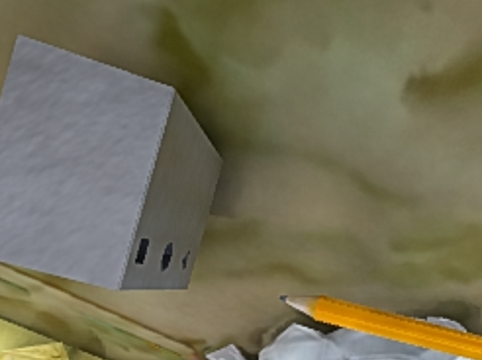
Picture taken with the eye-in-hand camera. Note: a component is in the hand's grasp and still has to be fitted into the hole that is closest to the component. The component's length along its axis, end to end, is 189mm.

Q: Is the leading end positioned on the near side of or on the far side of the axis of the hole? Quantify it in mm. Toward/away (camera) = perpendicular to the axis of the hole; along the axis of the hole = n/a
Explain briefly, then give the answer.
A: Leading end at (280, 297), hole at (167, 256)
Gap along the axis ≈ 32.8 mm
Pushed straight in, it lands at (163, 266)
Its miss has a component of 0.4 px to the near side
Scale that way ≈ 0.97 px/mm
Offset = 0.4 / 0.97 = 0.4 mm
So: Near side, 0.4 mm

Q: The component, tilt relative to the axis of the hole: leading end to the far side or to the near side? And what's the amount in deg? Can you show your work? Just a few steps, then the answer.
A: If it were straight, the component would be seen about 88° from end-on
It's seen about 80° from end-on
Its tail end leans 88 - 80 = 8° to the near side, so its leading end points to the far side
So: Far side, 8°

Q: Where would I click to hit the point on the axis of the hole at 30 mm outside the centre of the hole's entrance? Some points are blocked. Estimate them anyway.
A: (273, 285)

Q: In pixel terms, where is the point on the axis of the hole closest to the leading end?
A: (282, 288)

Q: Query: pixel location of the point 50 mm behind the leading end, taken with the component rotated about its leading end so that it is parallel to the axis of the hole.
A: (436, 339)
